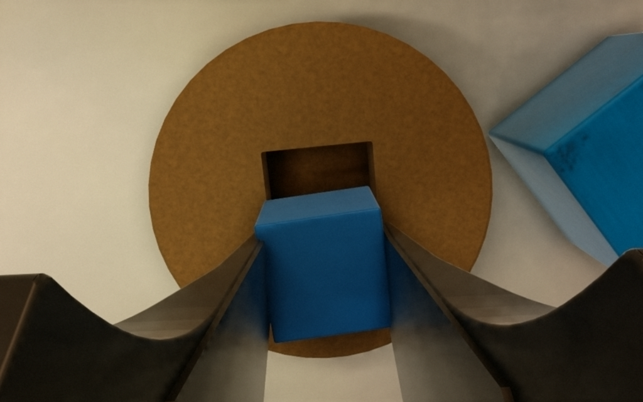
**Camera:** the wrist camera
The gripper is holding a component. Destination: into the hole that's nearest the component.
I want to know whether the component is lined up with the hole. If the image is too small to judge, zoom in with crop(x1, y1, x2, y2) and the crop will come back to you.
crop(100, 42, 460, 402)
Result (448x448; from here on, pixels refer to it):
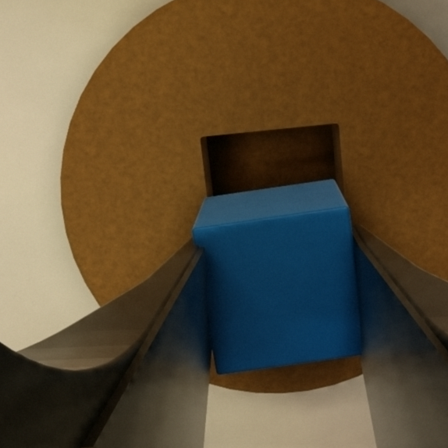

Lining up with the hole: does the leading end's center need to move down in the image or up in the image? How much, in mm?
Up, 12.1 mm

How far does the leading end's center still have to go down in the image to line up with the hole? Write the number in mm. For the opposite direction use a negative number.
-12.1

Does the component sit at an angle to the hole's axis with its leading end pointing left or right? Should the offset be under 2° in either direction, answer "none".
none

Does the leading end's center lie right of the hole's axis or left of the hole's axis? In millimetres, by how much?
Right, 0.6 mm

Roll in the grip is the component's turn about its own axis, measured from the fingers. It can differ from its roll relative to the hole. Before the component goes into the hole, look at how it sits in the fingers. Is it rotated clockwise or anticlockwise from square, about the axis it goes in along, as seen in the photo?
It's rotated anticlockwise from square.

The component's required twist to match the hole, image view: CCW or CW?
CW

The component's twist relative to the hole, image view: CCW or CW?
CCW

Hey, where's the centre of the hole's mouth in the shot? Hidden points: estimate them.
[276, 198]

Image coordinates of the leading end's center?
[278, 251]

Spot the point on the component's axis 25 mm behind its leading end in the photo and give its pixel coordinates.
[280, 287]

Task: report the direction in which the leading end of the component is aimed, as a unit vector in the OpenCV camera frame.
[-0.01, -0.21, 0.98]

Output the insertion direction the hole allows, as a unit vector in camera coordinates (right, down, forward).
[-0.03, -0.22, 0.97]

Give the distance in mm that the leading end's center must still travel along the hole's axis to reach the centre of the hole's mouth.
Can't tell exactly from nearly end-on: roughly 0 to 10 mm. A look from the side would settle it.

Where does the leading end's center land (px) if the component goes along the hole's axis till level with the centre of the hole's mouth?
[278, 250]

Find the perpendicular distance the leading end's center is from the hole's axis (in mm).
12.1 mm
